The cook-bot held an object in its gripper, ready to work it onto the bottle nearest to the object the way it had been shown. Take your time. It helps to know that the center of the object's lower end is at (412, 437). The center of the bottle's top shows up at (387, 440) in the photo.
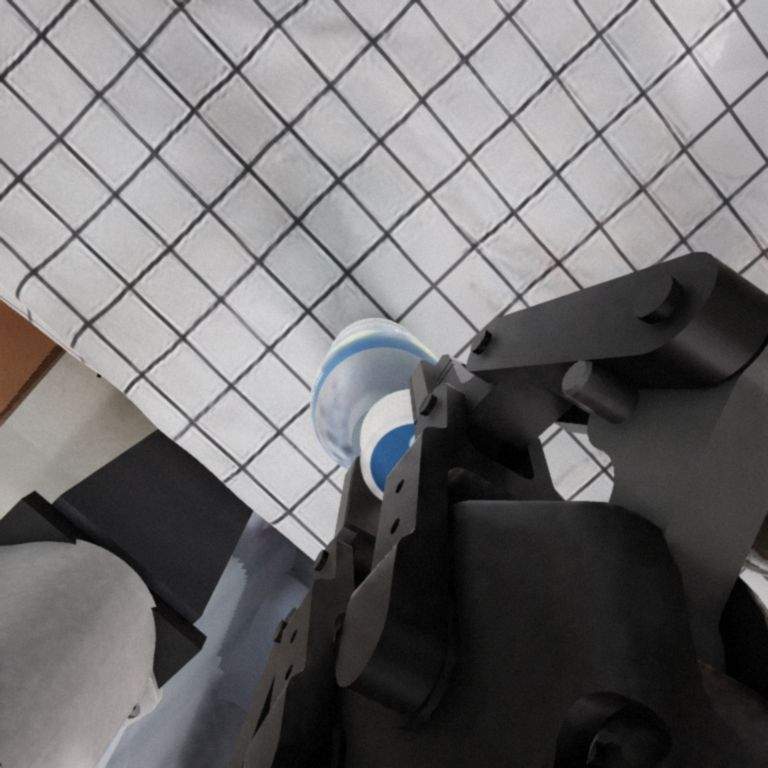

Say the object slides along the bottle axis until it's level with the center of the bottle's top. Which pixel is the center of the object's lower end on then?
(406, 420)

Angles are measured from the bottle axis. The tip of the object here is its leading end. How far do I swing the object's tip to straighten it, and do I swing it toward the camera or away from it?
9°, away from the camera

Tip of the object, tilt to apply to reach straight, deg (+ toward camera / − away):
-9°

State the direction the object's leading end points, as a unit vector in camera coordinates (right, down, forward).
[-0.01, -0.35, 0.94]

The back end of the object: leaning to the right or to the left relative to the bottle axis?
Left

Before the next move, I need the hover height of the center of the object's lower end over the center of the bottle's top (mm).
20.9

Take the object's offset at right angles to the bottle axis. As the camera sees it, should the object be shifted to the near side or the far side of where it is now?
the far side

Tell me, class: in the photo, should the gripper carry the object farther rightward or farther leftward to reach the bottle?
It should carry it farther leftward.

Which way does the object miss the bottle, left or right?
right

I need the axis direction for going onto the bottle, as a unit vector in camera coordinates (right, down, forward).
[-0.04, -0.18, 0.98]

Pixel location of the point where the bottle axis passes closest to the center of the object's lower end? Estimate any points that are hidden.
(391, 459)

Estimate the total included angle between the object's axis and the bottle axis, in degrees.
10
